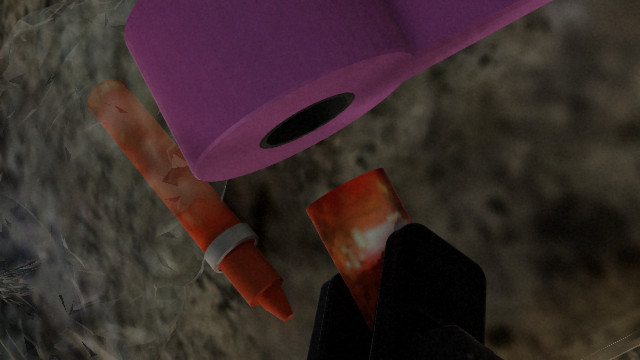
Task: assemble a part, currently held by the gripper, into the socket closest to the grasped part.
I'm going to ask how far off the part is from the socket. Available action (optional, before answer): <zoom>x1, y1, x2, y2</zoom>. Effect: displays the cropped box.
<zoom>190, 70, 450, 330</zoom>
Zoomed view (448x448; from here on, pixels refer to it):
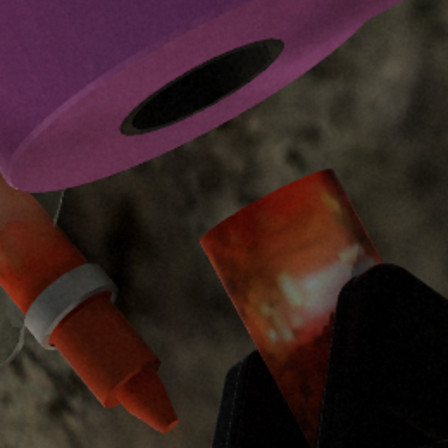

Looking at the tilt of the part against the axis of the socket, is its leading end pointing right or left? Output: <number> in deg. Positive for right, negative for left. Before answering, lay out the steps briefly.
Leading end at [266, 206]
10 mm back along its center line: [305, 277]
If it were straight, that would be at [305, 277]
The difference has a component of 0.2 px left
At about 8.17 px/mm, that's 0.2 / 8.17 = 0.0 mm
Its rear end leans asin(0.0 / 10) = 0° that way
Answer: 0

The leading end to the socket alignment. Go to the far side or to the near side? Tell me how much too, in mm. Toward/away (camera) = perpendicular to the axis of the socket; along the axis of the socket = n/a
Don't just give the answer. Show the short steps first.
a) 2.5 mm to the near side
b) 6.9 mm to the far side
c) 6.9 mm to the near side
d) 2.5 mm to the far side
Leading end at [266, 206], socket at [202, 88]
Gap along the axis ≈ 16.4 mm
Pushed straight in, it lands at [204, 92]
Its miss has a component of 4.4 px to the far side
Scale that way ≈ 1.79 px/mm
Offset = 4.4 / 1.79 = 2.5 mm
Answer: a
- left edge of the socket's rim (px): [132, 127]
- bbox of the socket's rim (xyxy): [131, 45, 272, 129]
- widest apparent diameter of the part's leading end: 152 px
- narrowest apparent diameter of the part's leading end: 19 px
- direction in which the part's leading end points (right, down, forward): [-0.47, -0.87, 0.15]
